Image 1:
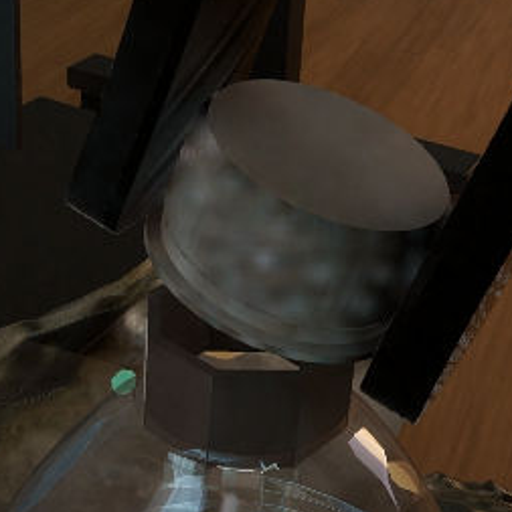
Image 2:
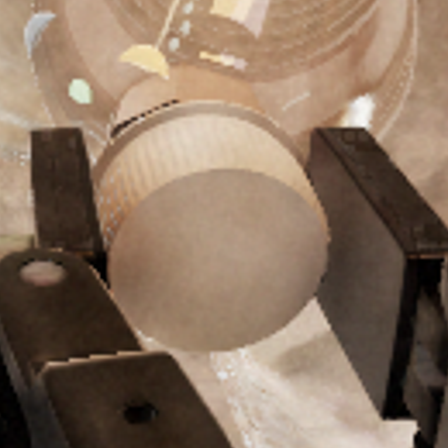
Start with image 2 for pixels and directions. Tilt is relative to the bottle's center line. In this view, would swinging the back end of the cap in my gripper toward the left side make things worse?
No

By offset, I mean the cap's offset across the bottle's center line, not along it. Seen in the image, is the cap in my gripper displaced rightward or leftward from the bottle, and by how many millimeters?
Rightward, 3 mm

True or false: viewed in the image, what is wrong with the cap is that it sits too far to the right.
True

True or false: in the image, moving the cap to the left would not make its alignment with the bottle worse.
True

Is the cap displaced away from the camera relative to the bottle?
No

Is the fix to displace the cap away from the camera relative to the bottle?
Yes

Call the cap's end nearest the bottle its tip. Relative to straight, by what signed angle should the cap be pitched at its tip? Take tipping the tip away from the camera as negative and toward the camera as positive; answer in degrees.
+5°
